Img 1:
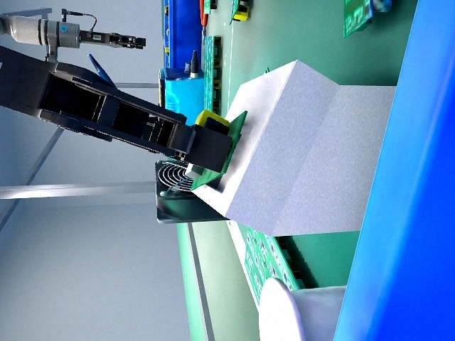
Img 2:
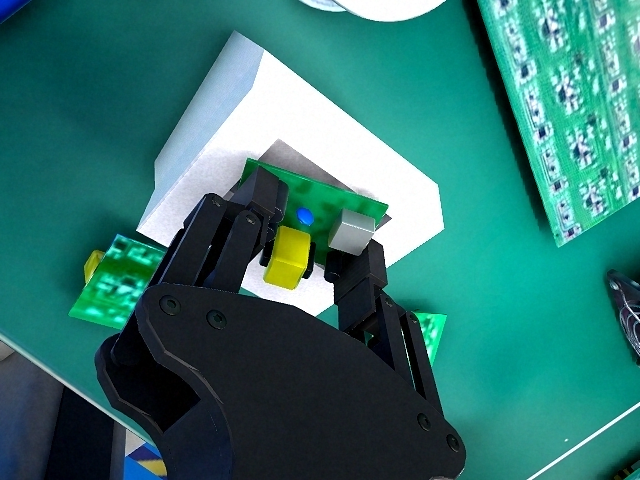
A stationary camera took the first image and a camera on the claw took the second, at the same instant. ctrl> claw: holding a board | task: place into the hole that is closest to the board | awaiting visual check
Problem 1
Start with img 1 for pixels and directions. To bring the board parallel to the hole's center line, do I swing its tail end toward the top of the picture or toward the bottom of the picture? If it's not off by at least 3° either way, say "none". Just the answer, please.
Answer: none
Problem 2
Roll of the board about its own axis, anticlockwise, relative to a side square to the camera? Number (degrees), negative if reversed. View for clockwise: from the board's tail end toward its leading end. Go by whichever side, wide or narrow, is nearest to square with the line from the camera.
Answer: 24
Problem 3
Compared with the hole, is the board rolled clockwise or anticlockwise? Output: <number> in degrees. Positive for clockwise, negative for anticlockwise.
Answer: -20
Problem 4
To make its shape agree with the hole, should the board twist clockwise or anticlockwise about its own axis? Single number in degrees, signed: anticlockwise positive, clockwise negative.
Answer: -20
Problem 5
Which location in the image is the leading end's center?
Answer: (218, 154)
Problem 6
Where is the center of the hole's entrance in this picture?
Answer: (224, 156)
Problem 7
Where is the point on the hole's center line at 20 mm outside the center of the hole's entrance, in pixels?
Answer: (192, 140)
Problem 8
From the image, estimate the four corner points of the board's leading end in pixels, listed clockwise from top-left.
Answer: (212, 139), (248, 111), (225, 173), (192, 191)
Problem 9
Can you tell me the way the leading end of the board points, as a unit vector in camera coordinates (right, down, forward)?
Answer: [0.85, 0.43, 0.30]
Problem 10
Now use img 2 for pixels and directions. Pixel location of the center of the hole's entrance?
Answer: (303, 211)
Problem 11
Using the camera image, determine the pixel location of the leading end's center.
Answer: (302, 218)
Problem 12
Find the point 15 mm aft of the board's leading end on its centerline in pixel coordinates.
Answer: (297, 250)
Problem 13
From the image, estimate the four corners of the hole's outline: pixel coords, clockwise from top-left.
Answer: (278, 137), (392, 218), (323, 269), (215, 204)
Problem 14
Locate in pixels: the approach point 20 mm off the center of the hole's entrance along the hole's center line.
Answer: (298, 253)
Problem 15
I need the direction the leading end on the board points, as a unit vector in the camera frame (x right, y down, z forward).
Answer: [0.09, -0.71, 0.70]
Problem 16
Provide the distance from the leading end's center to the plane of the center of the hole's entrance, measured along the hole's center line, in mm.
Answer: 4 mm
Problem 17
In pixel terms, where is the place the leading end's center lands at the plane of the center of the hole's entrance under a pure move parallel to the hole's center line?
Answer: (303, 210)
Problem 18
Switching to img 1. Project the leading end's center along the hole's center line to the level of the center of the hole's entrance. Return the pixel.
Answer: (224, 157)
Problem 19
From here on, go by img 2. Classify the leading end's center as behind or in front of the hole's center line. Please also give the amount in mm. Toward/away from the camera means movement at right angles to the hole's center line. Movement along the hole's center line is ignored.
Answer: 0 mm
